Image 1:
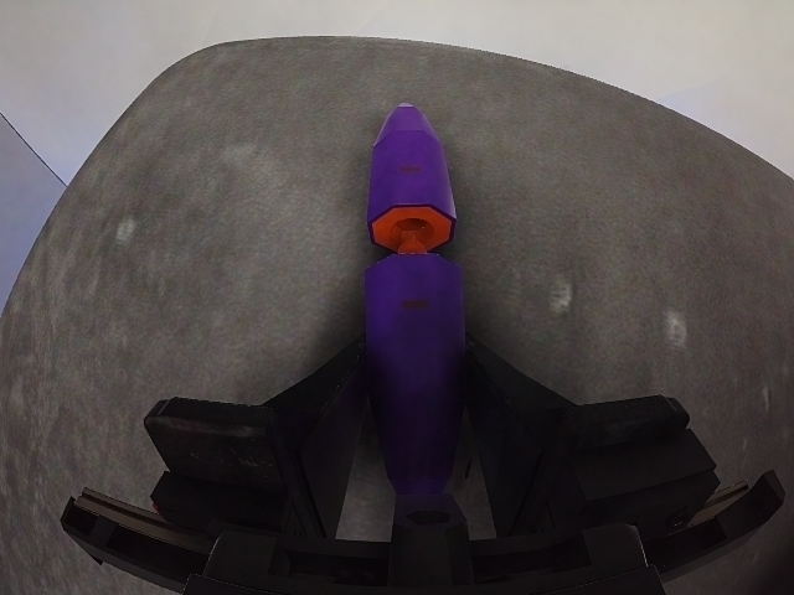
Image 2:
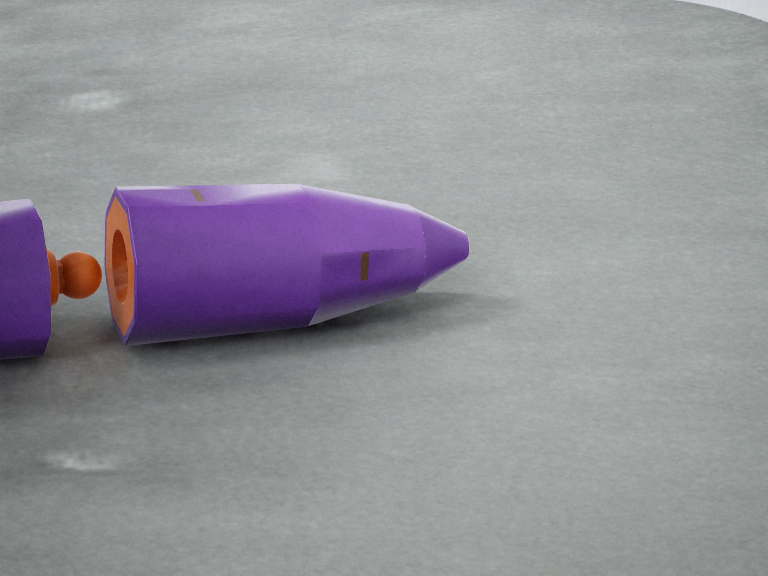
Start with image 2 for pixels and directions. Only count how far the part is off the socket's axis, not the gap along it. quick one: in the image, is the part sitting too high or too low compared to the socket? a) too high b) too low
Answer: b
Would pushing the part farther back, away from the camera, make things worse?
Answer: Yes
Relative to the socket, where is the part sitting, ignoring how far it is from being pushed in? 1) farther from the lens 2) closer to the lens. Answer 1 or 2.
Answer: 1
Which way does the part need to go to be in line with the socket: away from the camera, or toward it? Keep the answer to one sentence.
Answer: It needs to go toward the camera.
